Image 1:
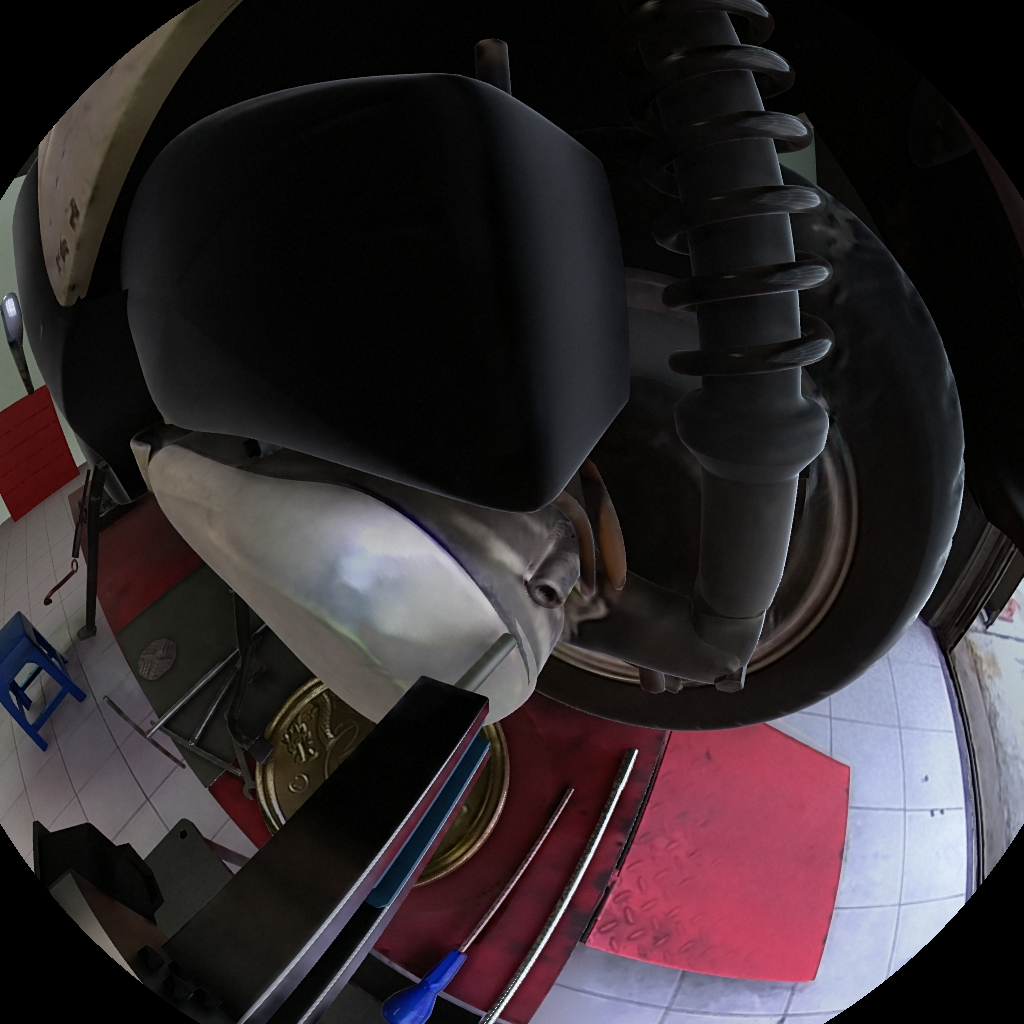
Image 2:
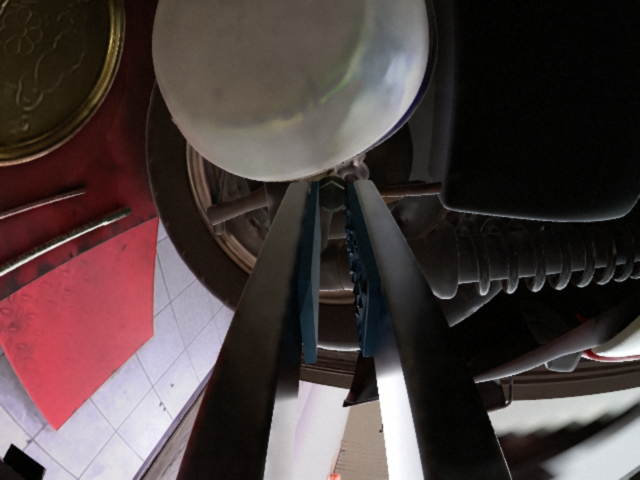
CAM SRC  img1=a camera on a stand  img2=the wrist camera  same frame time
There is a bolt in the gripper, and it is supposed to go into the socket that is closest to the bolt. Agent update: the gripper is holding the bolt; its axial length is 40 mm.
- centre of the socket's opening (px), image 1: (544, 594)
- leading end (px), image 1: (509, 639)
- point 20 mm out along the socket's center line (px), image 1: (519, 634)
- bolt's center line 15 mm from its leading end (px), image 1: (485, 666)
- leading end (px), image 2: (334, 180)
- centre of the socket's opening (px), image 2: (349, 179)
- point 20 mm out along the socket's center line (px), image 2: (342, 187)
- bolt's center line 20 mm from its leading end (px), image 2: (333, 187)
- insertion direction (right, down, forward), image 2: [0.25, -0.36, 0.90]
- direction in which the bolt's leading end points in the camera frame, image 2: [0.07, -0.33, 0.94]
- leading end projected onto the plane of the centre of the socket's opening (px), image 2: (342, 173)
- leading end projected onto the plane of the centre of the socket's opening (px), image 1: (536, 598)
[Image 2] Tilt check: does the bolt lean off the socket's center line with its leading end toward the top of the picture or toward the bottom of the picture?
down
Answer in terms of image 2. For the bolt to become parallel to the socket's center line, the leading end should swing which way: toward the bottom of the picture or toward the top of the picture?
up
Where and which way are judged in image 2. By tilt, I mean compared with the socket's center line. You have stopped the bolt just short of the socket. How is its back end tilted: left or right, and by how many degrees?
Right, 10°
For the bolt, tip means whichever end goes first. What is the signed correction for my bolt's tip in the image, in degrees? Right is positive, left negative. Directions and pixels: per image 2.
10°
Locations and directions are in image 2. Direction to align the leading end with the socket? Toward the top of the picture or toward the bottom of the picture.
down
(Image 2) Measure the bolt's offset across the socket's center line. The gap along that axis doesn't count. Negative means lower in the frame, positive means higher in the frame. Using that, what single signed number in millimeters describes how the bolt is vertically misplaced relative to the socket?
+3 mm
